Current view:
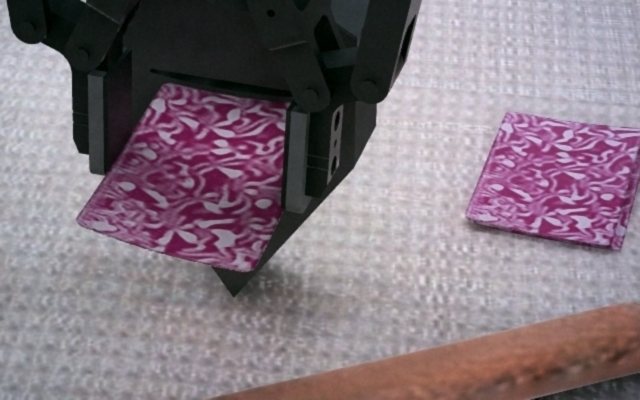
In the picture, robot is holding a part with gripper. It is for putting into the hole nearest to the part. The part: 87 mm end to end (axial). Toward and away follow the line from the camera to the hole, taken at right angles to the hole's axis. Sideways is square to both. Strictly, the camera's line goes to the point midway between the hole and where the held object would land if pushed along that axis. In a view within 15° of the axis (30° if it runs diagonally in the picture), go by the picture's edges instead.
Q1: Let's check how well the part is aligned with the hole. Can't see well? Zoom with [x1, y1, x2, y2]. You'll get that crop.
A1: [130, 0, 460, 330]
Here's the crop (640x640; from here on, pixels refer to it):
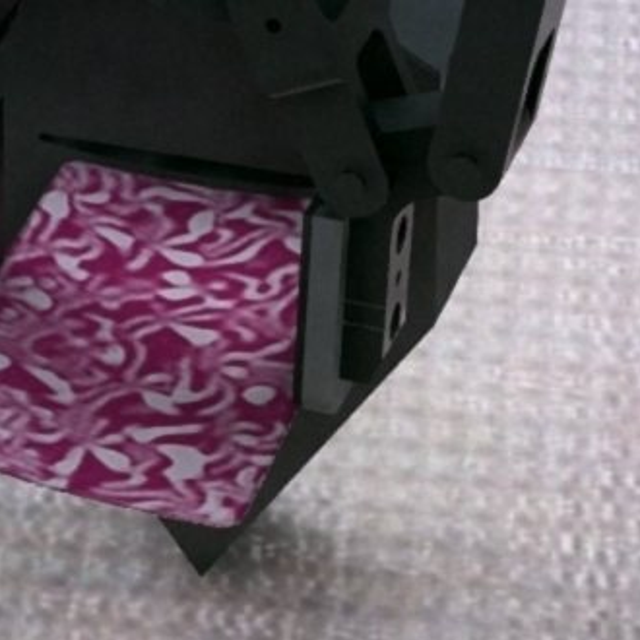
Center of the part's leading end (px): [223, 184]
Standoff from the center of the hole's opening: 3.2 mm
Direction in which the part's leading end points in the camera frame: [0.26, -0.59, 0.76]
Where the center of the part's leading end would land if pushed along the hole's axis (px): [229, 176]
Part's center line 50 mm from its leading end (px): [135, 353]
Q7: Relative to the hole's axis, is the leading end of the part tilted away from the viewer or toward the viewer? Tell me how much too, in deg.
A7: Toward, 5 degrees
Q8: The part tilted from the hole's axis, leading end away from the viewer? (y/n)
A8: No
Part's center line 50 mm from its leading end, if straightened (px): [131, 328]
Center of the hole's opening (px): [196, 166]
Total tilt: 6 degrees
